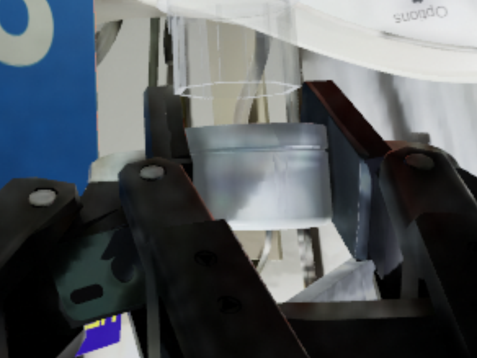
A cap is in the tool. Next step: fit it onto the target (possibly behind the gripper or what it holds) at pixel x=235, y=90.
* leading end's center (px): (249, 128)
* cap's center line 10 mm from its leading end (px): (253, 177)
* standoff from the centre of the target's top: 8 mm
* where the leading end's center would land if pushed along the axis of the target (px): (247, 92)
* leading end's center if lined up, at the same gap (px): (237, 127)

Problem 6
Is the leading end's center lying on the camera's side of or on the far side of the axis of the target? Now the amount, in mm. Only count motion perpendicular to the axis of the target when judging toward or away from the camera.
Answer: Hard to tell from this view: probably between 3 mm to the camera's side and 8 mm to the far side. A closer look or another angle would help.

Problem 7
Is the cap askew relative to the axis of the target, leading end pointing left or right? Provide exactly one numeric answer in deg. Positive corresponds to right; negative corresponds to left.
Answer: 0

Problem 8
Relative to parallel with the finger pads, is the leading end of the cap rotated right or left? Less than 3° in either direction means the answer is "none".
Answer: none

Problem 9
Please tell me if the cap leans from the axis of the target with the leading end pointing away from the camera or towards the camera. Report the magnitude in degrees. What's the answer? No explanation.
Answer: 1° towards

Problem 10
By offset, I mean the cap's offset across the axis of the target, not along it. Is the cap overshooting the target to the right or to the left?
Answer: right

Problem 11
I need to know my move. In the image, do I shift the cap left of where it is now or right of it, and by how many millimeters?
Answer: Left of it, 2 mm
